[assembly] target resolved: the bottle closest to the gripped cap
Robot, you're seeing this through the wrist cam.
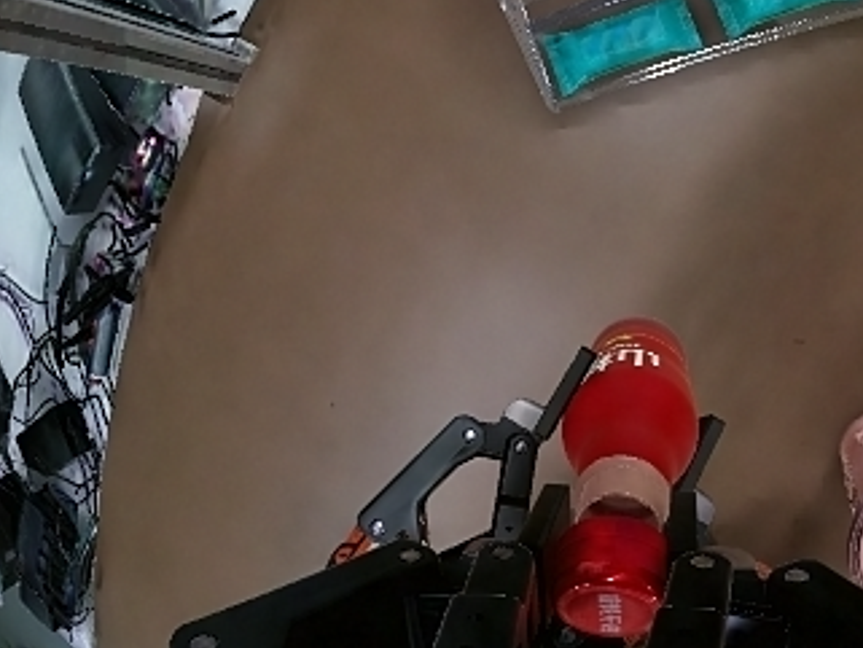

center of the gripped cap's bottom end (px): (615, 549)
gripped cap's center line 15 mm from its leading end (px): (611, 598)
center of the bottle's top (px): (618, 532)
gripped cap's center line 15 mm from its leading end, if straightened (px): (610, 583)
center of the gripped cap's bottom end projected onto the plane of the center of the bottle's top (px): (617, 531)
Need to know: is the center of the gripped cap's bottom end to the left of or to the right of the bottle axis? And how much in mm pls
left, 0.1 mm
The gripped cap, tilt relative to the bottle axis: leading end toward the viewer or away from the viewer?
toward
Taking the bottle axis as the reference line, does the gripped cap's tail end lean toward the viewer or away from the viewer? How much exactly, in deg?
away, 21°
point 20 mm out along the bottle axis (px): (612, 574)
